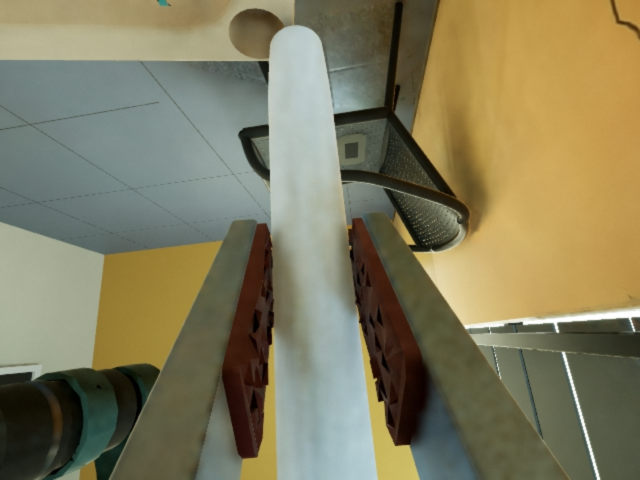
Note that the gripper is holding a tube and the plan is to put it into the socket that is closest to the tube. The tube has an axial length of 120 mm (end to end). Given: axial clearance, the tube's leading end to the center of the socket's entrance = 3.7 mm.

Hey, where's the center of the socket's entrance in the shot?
[258, 35]
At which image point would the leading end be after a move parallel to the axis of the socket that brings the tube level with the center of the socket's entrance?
[295, 39]
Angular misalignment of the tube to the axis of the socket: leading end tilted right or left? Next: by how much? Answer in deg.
0°
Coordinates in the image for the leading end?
[296, 49]
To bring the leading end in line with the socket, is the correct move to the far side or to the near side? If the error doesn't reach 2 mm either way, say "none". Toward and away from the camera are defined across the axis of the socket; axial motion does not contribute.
none
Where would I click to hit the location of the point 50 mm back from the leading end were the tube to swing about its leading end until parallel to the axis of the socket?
[308, 208]
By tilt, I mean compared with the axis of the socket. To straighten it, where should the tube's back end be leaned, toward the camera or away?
It should be leaned away from the camera.
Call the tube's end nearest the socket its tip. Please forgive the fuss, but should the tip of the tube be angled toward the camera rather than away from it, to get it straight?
Yes
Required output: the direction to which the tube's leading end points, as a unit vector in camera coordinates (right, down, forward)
[-0.08, -0.93, 0.35]
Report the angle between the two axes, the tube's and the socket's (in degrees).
4°
